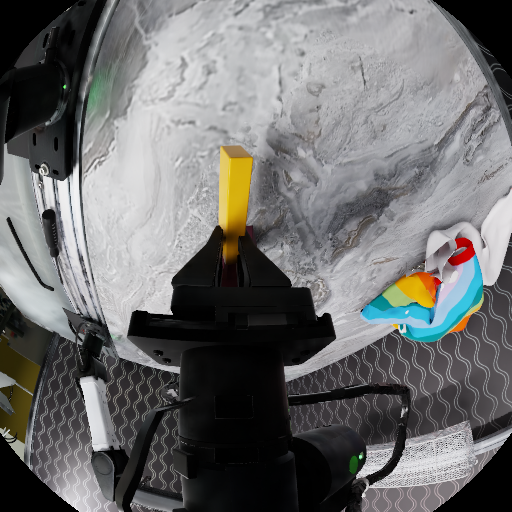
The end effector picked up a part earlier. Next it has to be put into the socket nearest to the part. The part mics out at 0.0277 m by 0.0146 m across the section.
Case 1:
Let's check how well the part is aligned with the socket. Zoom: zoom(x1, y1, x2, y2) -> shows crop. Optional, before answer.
zoom(130, 120, 330, 320)
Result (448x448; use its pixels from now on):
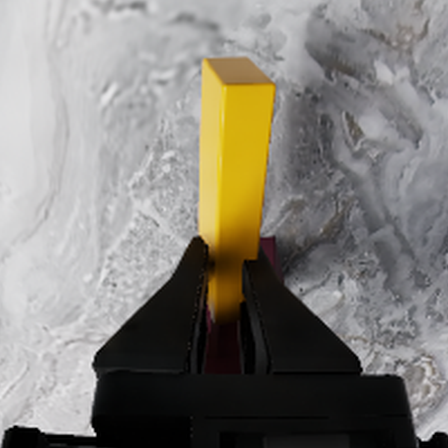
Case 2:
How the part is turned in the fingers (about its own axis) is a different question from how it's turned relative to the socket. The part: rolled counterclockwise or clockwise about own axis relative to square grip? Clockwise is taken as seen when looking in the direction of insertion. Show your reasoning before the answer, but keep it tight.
Across its leading end, its midline runs from (205,300) to (242,295)
Square in the fingers, that would run from (205,297) to (243,298)
So it's rolled about 15° counterclockwise
Final answer: Counterclockwise
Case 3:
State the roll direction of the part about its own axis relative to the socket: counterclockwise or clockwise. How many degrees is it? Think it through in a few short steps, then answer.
Across its leading end, its midline runs from (205,300) to (242,295)
Matched to the socket, that would run from (205,296) to (243,299)
So it's rolled about 18° counterclockwise
Final answer: 18 deg counterclockwise
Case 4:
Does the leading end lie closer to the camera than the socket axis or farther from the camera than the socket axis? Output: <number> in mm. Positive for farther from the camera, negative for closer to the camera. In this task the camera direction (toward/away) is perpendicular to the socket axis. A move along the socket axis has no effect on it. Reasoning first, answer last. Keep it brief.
Leading end at (224,298), socket at (232,325)
Gap along the axis ≈ 15.2 mm
Pushed straight in, it lands at (233,324)
Its miss has a component of 0.9 px farther from the camera
Scale that way ≈ 1.75 px/mm
Offset = 0.9 / 1.75 = 0.5 mm
Final answer: +0.5
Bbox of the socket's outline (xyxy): [206, 295, 257, 359]
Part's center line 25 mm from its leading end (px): (226,246)
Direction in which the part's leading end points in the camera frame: [-0.11, 0.71, 0.70]
